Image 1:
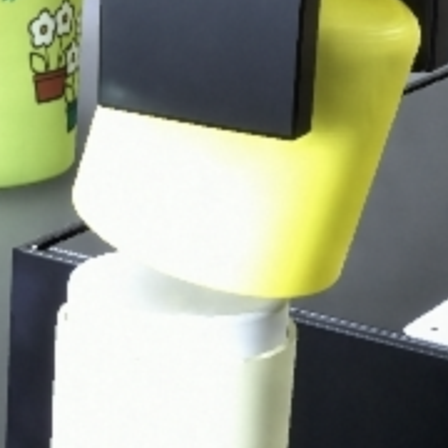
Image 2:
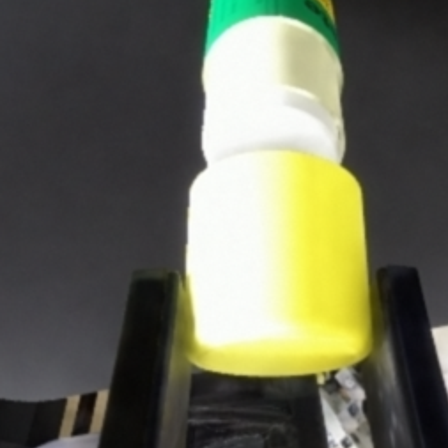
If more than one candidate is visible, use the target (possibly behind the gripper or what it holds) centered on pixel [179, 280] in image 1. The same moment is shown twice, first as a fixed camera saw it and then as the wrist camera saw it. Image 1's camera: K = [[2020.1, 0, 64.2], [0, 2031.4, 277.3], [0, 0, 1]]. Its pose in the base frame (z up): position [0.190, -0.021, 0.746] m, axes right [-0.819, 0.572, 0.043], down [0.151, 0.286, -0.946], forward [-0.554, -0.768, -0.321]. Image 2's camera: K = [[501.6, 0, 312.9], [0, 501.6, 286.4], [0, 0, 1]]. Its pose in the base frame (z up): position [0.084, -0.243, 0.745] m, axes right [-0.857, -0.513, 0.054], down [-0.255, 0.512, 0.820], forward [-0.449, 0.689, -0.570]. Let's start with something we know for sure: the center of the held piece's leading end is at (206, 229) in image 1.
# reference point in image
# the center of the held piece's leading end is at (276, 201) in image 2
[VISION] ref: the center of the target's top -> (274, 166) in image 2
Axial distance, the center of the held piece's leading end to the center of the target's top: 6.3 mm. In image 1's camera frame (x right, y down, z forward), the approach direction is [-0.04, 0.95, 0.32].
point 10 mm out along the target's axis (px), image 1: (185, 194)
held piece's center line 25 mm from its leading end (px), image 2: (278, 334)
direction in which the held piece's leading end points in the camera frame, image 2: [-0.04, -0.93, 0.36]
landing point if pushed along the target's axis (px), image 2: (276, 177)
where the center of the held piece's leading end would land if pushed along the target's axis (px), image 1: (203, 284)
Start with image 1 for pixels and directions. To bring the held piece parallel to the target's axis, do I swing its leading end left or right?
right
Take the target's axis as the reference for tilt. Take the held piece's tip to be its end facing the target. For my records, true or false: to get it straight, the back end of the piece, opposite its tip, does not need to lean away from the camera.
False
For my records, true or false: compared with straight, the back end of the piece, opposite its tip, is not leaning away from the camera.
True
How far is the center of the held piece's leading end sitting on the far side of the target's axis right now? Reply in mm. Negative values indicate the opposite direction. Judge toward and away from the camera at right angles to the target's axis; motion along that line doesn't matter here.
-0.8
